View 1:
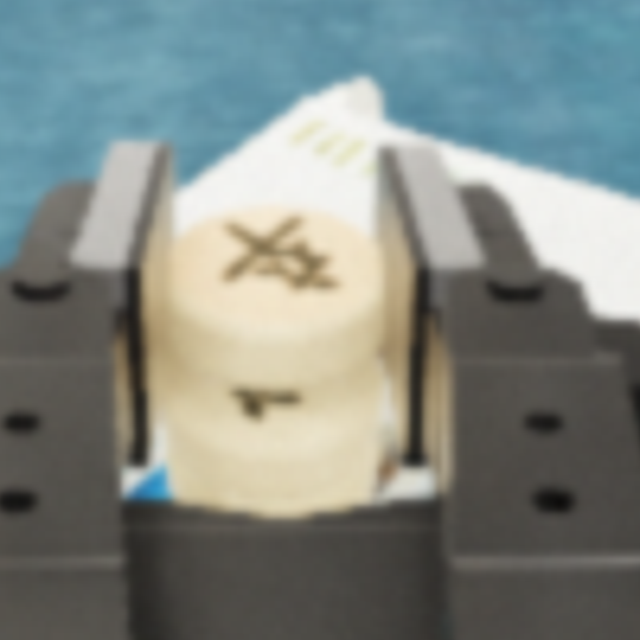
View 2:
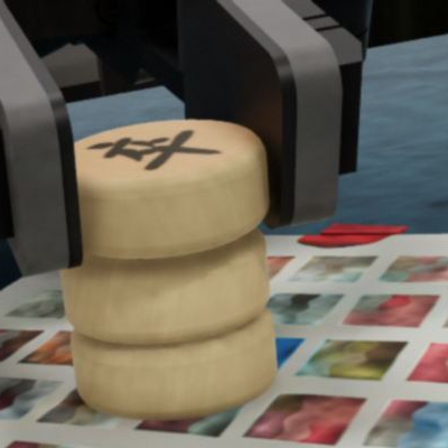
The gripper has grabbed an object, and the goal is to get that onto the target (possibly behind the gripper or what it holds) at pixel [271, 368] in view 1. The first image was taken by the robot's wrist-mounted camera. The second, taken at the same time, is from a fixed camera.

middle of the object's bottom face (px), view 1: (275, 328)
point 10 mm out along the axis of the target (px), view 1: (270, 305)
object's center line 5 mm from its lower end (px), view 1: (275, 294)
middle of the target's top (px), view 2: (158, 238)
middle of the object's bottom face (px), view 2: (161, 224)
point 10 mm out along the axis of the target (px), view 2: (149, 159)
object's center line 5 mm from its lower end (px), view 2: (157, 185)
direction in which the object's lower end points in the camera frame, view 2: [0.17, 0.91, 0.38]
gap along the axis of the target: 2.7 mm
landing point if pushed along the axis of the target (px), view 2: (163, 245)
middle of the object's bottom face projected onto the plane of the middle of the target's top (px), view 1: (275, 345)

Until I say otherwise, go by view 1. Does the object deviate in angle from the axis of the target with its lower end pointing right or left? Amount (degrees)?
left, 1 degree

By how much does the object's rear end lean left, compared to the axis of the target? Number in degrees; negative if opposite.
-1

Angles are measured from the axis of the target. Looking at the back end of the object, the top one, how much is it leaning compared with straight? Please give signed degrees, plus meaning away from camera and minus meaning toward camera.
+6°

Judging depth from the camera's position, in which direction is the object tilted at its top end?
Away from the camera's position

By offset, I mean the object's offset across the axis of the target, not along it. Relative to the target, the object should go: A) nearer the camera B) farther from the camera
A

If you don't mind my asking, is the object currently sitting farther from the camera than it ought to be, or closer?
farther
